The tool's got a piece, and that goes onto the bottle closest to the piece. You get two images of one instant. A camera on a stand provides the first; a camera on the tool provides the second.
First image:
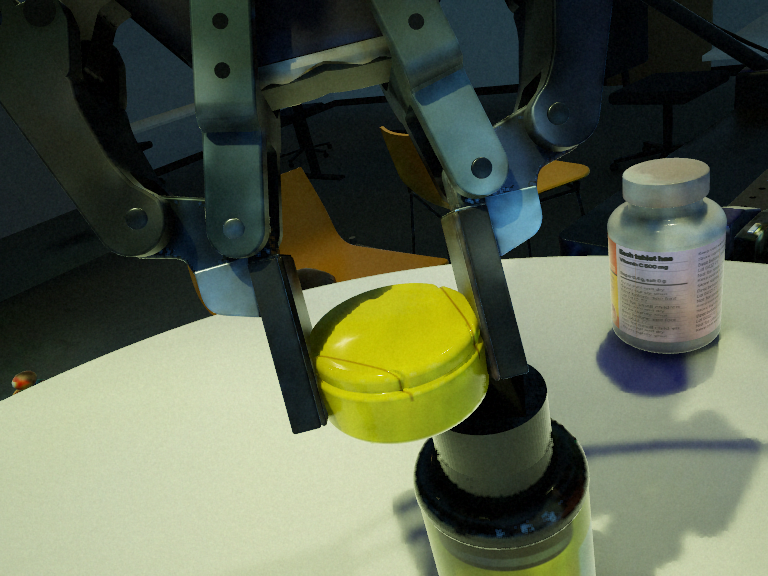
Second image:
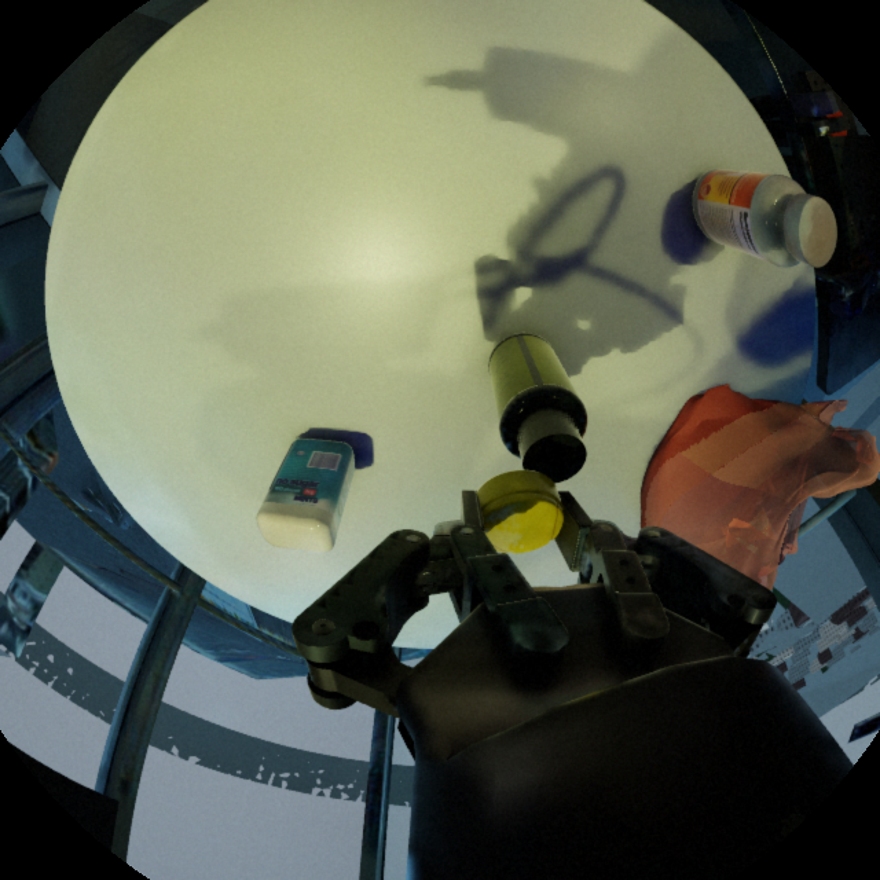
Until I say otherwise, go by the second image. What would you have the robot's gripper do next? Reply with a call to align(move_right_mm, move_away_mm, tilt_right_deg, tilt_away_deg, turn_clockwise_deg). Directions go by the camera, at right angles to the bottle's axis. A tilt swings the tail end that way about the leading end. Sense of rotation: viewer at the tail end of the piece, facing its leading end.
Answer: align(22.6, -3.0, -1, -1, 0)
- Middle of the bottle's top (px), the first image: (483, 391)
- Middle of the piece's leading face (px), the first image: (404, 384)
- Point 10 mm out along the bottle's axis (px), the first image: (478, 361)
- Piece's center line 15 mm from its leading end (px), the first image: (392, 331)
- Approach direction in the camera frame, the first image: [0.22, 0.86, 0.45]
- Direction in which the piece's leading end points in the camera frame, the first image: [0.20, 0.87, 0.46]
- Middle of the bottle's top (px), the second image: (555, 460)
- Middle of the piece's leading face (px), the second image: (515, 500)
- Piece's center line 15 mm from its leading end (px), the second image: (520, 526)
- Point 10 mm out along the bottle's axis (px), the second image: (559, 474)
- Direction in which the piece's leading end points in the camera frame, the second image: [0.01, -0.62, 0.78]
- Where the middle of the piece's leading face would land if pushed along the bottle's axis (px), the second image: (511, 475)
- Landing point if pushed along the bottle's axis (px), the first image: (418, 438)
